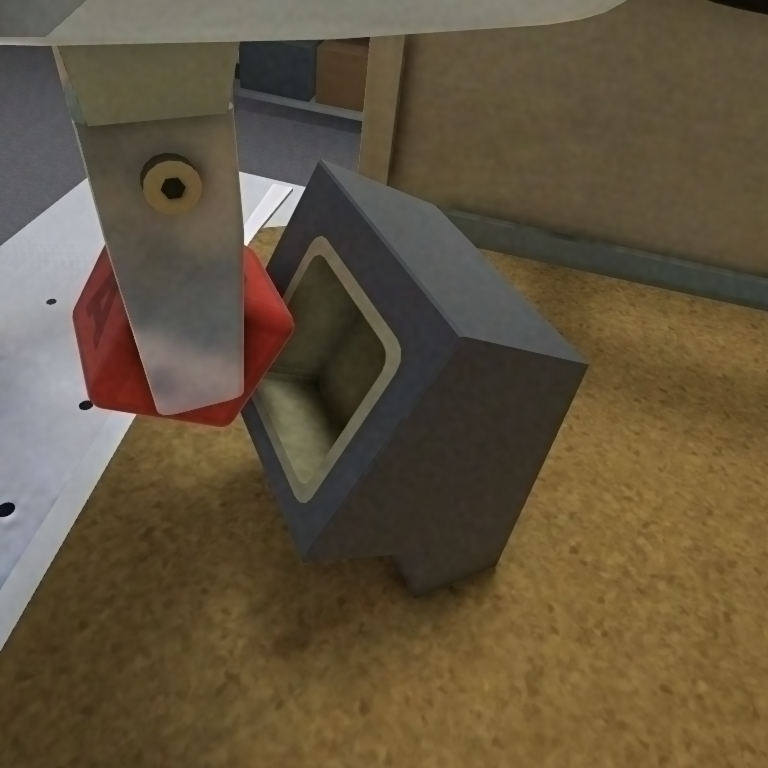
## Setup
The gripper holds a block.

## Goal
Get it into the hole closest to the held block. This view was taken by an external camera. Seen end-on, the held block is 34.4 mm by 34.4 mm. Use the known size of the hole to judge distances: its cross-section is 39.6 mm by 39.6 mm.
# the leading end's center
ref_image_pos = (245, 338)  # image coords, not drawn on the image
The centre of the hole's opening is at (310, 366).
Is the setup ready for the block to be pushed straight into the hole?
Not yet. Tilt the block's tail end 5.3° toward the bottom of the picture and 2.8° away from the viewer, pivoting on its leading end. Shift the block 4 mm toward the bottom of the picture and 21 mm toward the viewer. Then guide it straight in.
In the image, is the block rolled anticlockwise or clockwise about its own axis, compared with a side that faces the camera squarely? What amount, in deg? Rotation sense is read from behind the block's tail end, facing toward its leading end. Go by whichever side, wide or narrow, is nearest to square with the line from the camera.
30.8° clockwise
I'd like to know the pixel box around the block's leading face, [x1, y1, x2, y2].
[198, 249, 301, 431]
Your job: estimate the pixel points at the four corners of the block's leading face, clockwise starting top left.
(257, 249), (301, 327), (231, 431), (198, 346)
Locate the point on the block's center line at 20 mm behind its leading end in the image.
(169, 317)
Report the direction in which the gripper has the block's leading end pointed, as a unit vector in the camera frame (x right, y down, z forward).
[0.71, 0.19, 0.68]
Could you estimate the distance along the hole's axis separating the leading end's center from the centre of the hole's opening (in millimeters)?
6
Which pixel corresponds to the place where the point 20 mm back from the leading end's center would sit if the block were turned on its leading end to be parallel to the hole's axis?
(165, 324)
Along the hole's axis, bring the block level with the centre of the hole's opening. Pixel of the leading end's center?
(267, 341)
